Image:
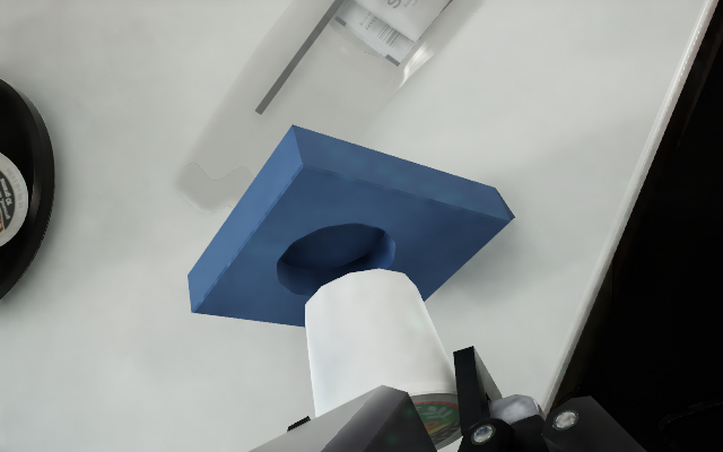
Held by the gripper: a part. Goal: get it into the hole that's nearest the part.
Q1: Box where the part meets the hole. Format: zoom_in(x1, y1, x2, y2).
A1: zoom_in(230, 172, 510, 452)
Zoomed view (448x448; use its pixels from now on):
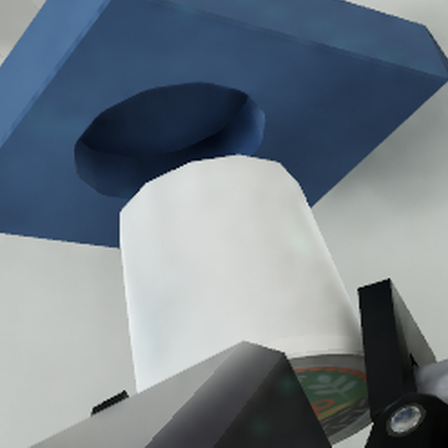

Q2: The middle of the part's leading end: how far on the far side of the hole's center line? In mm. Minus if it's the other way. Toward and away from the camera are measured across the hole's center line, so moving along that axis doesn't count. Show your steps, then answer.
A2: Leading end at (208, 207), hole at (170, 145)
Gap along the axis ≈ 12.7 mm
Pushed straight in, it lands at (194, 156)
Its miss has a component of 16.9 px farther from the camera
Scale that way ≈ 2.72 px/mm
Offset = 16.9 / 2.72 = 6.2 mm
Final answer: 6.2

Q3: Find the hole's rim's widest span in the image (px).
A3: 197 px

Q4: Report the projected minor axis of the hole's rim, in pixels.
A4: 110 px

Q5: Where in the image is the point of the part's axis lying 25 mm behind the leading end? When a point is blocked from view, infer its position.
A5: (238, 318)

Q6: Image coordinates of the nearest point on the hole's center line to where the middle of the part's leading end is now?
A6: (184, 196)

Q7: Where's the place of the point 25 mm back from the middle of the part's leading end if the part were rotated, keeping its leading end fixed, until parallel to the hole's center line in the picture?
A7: (238, 317)
